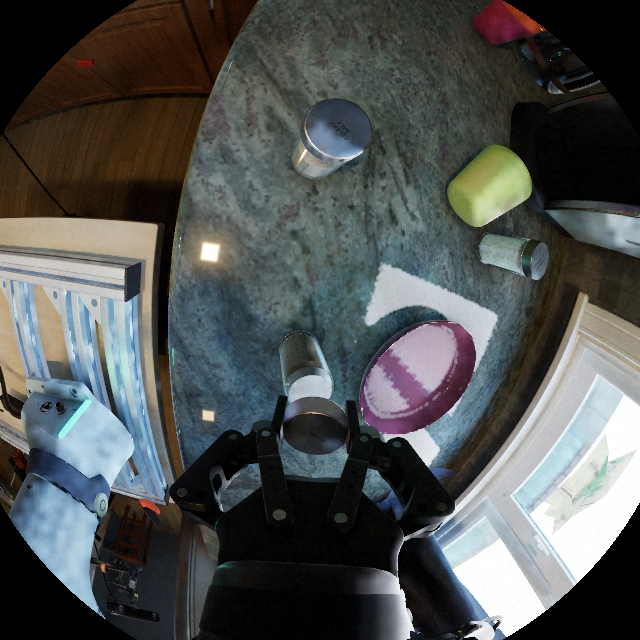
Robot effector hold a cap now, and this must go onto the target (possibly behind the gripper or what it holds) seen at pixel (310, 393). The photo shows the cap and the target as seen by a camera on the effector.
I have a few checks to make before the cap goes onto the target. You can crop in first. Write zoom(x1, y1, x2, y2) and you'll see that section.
zoom(260, 340, 380, 460)
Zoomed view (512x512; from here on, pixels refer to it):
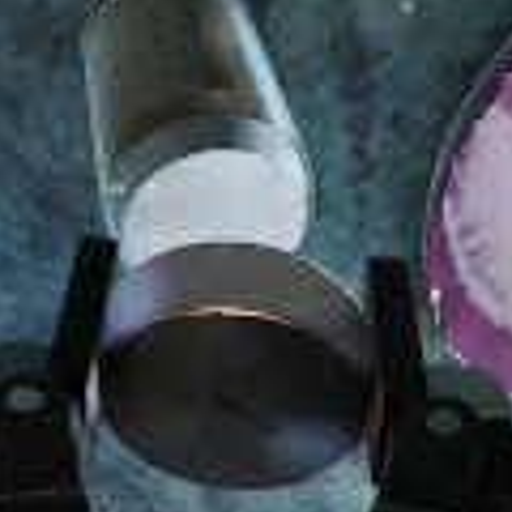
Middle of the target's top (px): [216, 230]
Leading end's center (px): [236, 342]
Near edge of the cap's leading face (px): [210, 239]
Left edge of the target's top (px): [116, 254]
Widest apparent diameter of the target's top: 202 px
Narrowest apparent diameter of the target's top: 155 px
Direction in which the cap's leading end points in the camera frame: [0.07, -0.36, 0.93]
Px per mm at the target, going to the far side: 3.9
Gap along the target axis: 38 mm
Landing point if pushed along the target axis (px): [200, 207]
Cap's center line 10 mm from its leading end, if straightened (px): [247, 385]
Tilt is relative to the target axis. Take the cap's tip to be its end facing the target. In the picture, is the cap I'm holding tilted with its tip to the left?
No
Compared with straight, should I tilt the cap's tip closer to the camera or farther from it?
Closer to the camera.
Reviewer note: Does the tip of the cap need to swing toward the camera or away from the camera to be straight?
The tip needs to swing 4° toward the camera.
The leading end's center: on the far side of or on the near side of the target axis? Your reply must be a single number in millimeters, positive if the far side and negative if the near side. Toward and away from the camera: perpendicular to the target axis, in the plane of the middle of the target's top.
-6
